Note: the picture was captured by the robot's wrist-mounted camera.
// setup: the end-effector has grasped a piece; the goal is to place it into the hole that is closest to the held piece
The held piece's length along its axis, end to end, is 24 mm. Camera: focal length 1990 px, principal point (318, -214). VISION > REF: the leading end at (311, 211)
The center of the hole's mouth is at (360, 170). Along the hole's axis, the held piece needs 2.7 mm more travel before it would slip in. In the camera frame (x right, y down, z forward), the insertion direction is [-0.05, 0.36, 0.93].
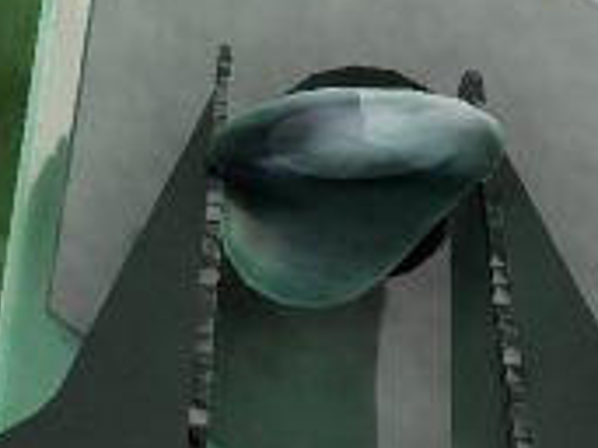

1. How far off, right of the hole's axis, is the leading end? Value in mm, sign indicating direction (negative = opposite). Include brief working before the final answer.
Leading end at (311, 211), hole at (360, 170)
Gap along the axis ≈ 2.7 mm
Pushed straight in, it lands at (308, 219)
Its miss has a component of 51.6 px left
Scale that way ≈ 16.54 px/mm
Offset = 51.6 / 16.54 = 3.1 mm
Answer: -3.1
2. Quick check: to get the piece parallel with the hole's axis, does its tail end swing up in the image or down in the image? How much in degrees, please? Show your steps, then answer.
Leading end at (311, 211)
20 mm back along its center line: (351, 158)
If it were straight, that would be at (332, 144)
The difference has a component of 13.3 px down in the image
At about 20.23 px/mm, that's 13.3 / 20.23 = 0.7 mm
Its tail end leans asin(0.7 / 20) = 2° that way, so its leading end points up in the image
Answer: up, 2 deg
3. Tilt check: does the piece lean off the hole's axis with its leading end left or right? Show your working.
Leading end at (311, 211)
20 mm back along its center line: (351, 158)
If it were straight, that would be at (332, 144)
The difference has a component of 19.4 px right
At about 20.21 px/mm, that's 19.4 / 20.21 = 1.0 mm
Its tail end leans asin(1.0 / 20) = 3° that way, so its leading end points left
Answer: left
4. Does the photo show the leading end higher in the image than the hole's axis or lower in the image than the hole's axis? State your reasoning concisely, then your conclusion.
Leading end at (311, 211), hole at (360, 170)
Gap along the axis ≈ 2.7 mm
Pushed straight in, it lands at (308, 219)
Its miss has a component of 49.2 px down in the image
Scale that way ≈ 16.68 px/mm
Offset = 49.2 / 16.68 = 2.9 mm
Answer: lower
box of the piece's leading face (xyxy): [218, 118, 403, 307]
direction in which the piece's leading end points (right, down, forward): [-0.10, 0.33, 0.94]
